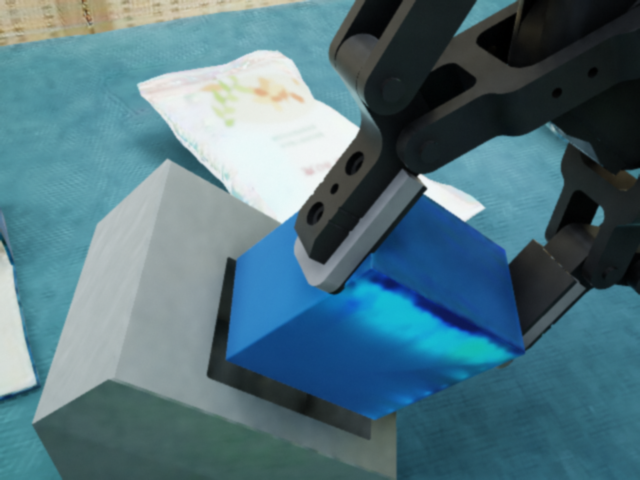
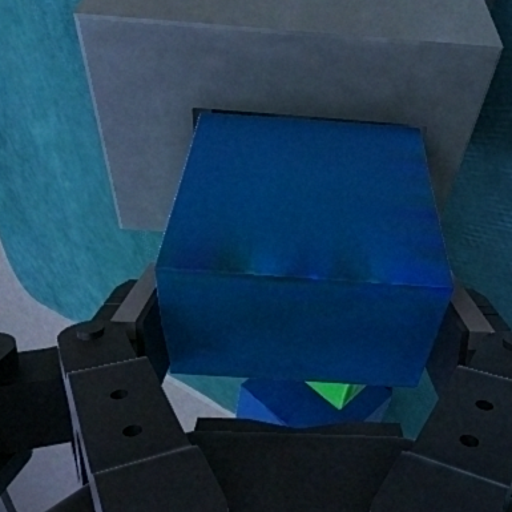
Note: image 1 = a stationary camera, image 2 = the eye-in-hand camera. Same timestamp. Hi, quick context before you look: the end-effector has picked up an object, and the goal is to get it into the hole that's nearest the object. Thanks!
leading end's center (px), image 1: [307, 341]
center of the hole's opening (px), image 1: [300, 350]
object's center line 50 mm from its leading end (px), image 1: [417, 278]
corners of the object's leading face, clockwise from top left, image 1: [236, 257], [371, 325], [375, 421], [224, 361]
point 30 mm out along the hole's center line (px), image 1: [362, 321]
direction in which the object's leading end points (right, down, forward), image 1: [-0.66, 0.46, 0.59]
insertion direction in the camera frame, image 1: [-0.66, 0.40, 0.64]
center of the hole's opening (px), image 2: [304, 173]
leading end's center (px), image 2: [305, 173]
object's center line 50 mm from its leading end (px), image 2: [303, 294]
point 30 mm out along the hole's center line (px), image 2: [302, 244]
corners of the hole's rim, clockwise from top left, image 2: [191, 107], [429, 125], [398, 228], [199, 214]
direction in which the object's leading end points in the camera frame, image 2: [0.03, -0.69, 0.72]
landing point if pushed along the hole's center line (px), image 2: [305, 167]
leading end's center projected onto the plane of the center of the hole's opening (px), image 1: [301, 343]
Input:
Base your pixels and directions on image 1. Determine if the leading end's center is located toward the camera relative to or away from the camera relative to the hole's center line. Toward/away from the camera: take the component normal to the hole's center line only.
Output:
away
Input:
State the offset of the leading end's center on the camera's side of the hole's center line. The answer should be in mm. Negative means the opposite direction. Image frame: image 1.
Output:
-1.8
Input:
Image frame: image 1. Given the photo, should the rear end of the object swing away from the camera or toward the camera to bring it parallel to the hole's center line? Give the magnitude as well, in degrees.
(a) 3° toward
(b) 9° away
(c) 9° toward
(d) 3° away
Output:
a
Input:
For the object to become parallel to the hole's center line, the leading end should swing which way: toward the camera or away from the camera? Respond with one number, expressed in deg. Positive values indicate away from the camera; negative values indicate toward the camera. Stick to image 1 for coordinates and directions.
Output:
3
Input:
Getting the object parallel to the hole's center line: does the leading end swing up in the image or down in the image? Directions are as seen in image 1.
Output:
up
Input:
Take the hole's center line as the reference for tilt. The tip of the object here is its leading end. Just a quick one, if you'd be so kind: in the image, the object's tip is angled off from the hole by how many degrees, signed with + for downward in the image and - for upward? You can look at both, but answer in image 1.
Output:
+3°
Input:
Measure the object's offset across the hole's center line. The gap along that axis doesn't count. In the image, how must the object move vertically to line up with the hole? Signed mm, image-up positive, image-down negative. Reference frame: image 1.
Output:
-2.0 mm
